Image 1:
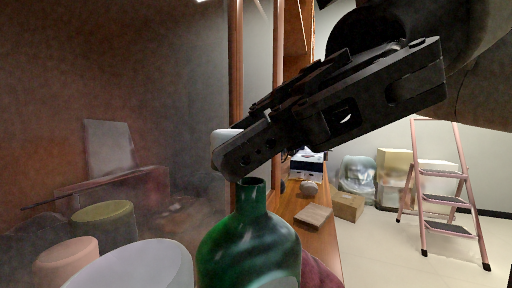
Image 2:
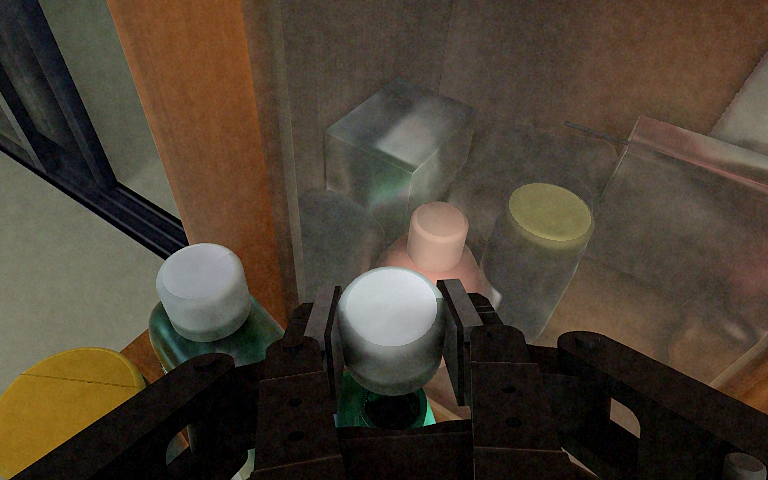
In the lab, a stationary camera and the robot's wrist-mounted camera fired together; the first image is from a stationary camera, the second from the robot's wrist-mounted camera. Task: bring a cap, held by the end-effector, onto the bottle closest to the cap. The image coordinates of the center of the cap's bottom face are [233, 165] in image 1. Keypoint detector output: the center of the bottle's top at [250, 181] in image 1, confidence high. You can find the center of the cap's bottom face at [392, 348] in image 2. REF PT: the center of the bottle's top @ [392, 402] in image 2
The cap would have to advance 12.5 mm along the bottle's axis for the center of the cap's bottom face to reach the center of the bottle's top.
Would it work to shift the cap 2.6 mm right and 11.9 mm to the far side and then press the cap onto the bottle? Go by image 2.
Not yet. That move goes the wrong way. Tilt the cap's top 5° right and 2° to the far side, pivoting on its bottom. Move the cap 2.6 mm right and 11.9 mm to the near side. Then slide it straight on.
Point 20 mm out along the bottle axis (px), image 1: [250, 153]
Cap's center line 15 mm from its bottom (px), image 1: [234, 144]
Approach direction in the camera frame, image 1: [0.00, 0.99, 0.12]
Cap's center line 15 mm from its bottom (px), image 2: [392, 322]
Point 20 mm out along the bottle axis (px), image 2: [397, 372]
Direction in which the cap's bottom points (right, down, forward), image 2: [0.03, 0.65, 0.76]
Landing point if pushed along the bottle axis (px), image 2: [389, 367]
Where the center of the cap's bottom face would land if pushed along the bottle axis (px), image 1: [233, 182]
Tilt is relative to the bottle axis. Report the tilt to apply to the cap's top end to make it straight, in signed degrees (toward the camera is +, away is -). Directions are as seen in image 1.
-5°
